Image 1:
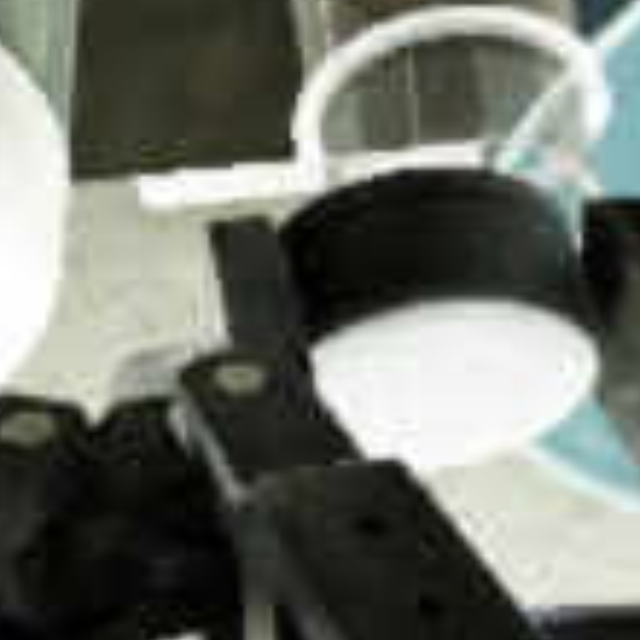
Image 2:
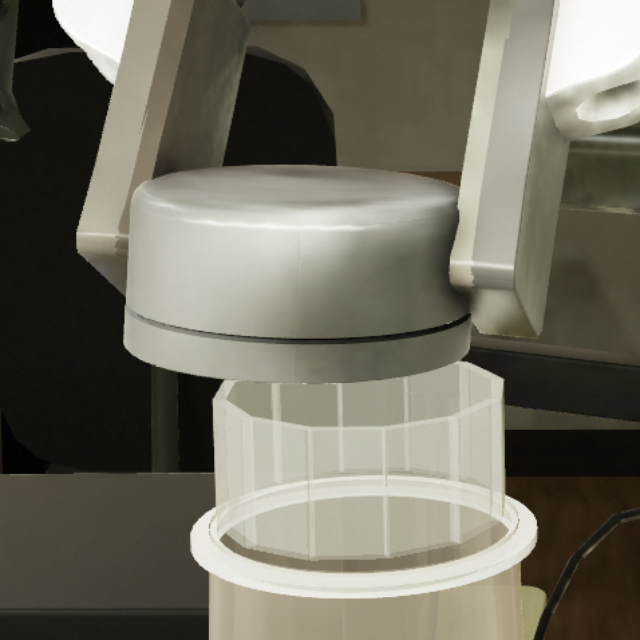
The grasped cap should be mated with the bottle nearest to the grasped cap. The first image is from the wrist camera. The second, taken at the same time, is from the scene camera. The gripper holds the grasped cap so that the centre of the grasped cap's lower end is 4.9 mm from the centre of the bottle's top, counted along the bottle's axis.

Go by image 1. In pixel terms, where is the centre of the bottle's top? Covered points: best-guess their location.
(462, 224)
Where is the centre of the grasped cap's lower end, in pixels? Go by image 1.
(410, 267)
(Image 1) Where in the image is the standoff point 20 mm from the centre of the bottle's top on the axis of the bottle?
(481, 364)
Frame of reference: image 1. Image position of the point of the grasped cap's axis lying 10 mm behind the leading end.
(424, 334)
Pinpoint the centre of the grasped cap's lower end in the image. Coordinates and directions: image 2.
(298, 347)
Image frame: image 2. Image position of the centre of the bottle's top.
(359, 388)
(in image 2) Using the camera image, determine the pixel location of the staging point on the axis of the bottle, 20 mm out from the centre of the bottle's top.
(355, 213)
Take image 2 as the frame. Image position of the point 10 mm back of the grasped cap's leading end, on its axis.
(302, 259)
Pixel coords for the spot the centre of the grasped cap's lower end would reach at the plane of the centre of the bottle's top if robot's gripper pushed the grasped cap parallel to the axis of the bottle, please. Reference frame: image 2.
(299, 390)
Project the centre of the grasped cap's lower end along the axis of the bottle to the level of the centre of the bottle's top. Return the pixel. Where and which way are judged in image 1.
(406, 234)
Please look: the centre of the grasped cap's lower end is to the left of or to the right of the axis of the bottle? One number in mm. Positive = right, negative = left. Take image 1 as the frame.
-6.8
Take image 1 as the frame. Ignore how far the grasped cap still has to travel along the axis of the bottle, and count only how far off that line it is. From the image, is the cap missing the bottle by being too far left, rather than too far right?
Yes
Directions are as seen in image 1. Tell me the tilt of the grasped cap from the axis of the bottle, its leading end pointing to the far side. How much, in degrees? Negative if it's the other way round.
1
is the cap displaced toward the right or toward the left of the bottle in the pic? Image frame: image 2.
toward the left
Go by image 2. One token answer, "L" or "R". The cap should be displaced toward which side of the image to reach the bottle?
R
